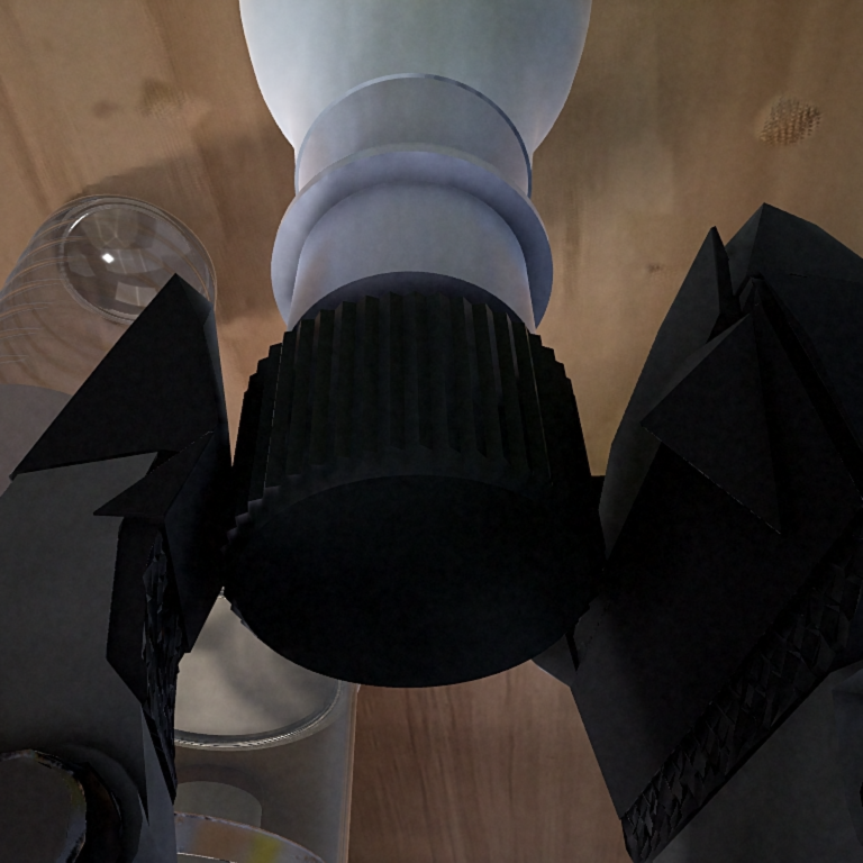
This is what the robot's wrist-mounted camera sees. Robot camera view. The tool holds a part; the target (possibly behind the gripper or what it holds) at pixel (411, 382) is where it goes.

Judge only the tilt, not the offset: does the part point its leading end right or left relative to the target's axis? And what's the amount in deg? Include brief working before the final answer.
Leading end at (409, 425)
10 mm back along its center line: (411, 505)
If it were straight, that would be at (408, 501)
The difference has a component of 2.8 px right
At about 11.48 px/mm, that's 2.8 / 11.48 = 0.2 mm
Its tail end leans asin(0.2 / 10) = 1° that way, so its leading end points left
Final answer: 1° left

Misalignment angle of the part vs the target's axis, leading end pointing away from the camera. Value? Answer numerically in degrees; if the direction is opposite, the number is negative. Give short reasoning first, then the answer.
If it were straight, the part would be seen about 41° from end-on
It's seen about 44° from end-on
Its tail end leans 44 - 41 = 3° away from the camera, so its leading end points toward the camera
Final answer: -3

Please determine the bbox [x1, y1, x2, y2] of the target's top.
[282, 272, 541, 474]

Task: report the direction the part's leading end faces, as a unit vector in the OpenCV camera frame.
[-0.03, -0.70, 0.71]

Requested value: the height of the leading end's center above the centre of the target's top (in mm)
6.6

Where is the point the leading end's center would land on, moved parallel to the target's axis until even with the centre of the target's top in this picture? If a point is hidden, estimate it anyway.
(410, 381)
